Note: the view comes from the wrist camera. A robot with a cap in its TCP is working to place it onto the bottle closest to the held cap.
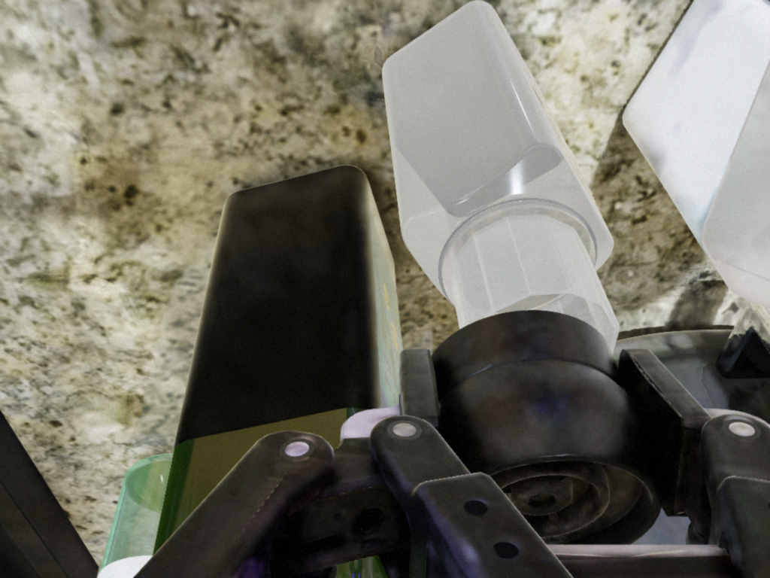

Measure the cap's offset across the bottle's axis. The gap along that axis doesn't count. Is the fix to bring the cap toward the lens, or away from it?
Away from the lens, 6 mm.
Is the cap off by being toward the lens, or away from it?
Toward the lens, 6 mm.
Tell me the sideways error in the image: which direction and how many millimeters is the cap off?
Left, 8 mm
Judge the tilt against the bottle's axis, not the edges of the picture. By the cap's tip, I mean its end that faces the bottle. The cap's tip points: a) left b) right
b
